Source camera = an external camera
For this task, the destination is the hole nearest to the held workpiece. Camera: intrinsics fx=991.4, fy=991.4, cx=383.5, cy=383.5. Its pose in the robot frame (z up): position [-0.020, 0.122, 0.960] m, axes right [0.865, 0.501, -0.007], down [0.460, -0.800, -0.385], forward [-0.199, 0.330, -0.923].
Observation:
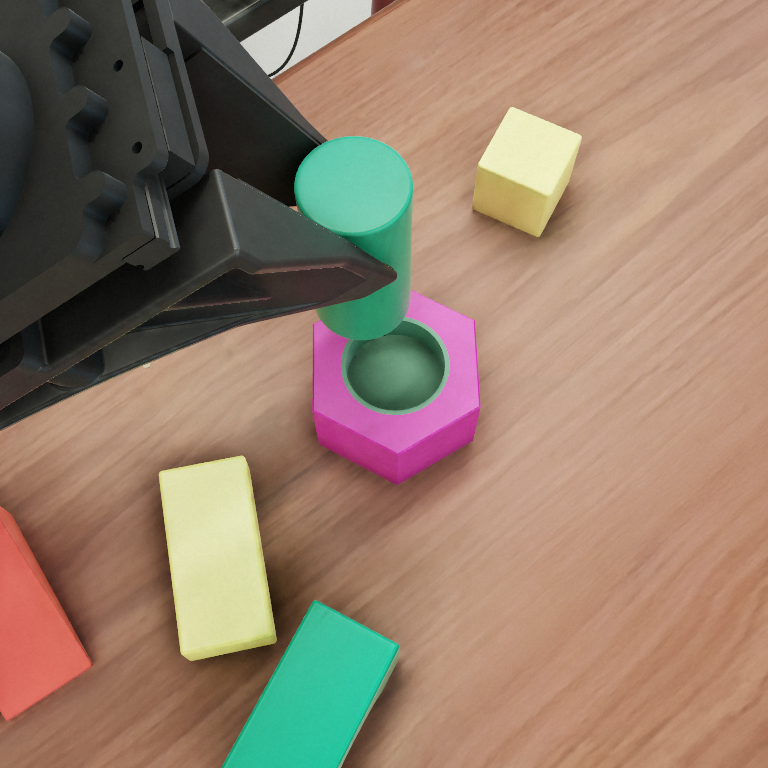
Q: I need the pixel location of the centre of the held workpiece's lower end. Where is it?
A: (361, 297)
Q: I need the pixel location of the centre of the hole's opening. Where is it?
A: (395, 364)
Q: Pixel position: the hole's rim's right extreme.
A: (444, 363)
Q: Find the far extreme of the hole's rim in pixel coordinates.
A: (393, 319)
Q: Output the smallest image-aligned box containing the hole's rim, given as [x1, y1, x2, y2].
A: [345, 320, 444, 410]
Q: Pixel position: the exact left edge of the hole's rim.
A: (345, 365)
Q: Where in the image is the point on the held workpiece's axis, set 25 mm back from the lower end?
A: (360, 256)
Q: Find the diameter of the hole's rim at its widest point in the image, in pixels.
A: 99
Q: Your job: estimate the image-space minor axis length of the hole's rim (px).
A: 90
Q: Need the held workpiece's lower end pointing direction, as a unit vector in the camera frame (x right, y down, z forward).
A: [0.00, 0.39, 0.92]
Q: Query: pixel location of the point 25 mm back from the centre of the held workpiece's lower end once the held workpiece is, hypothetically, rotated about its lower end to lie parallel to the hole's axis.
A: (359, 256)
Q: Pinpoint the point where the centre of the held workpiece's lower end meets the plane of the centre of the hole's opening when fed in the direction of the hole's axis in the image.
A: (363, 331)
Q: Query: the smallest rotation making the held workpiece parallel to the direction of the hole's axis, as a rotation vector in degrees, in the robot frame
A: [1, 0, 0]
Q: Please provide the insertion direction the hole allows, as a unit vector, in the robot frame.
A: [0.00, 0.00, -1.00]
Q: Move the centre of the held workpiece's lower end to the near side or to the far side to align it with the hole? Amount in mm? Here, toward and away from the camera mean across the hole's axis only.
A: 12 mm to the near side
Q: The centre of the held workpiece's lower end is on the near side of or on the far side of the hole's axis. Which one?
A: Far side
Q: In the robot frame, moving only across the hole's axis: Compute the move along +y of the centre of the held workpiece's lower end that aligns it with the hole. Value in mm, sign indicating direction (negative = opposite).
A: -5
